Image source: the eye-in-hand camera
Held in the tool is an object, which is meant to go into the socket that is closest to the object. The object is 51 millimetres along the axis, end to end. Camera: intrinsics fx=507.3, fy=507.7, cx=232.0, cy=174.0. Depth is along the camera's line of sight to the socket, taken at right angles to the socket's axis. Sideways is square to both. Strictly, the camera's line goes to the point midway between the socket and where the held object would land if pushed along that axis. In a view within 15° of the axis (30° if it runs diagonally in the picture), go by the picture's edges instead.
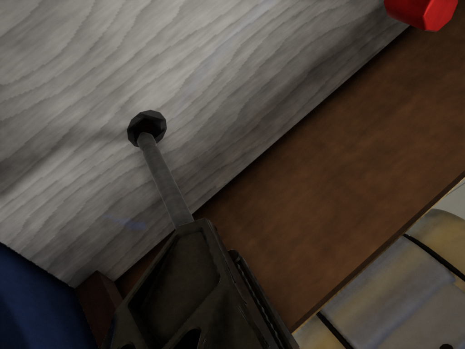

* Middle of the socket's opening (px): (147, 129)
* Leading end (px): (142, 134)
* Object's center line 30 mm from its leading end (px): (180, 215)
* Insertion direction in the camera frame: [-0.49, -0.50, 0.71]
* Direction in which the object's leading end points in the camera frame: [-0.38, -0.59, 0.71]
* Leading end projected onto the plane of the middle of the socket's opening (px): (141, 132)
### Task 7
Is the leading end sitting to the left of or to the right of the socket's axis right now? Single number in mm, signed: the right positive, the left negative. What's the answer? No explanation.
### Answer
-1.6
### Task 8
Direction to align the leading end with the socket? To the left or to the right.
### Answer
Right
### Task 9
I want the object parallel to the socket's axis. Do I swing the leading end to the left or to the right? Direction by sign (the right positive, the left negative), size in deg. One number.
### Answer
-9
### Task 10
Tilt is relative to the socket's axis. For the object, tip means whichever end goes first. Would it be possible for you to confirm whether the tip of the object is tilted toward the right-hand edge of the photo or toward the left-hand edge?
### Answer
It is tilted toward the right-hand edge.
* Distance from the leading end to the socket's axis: 1.6 mm
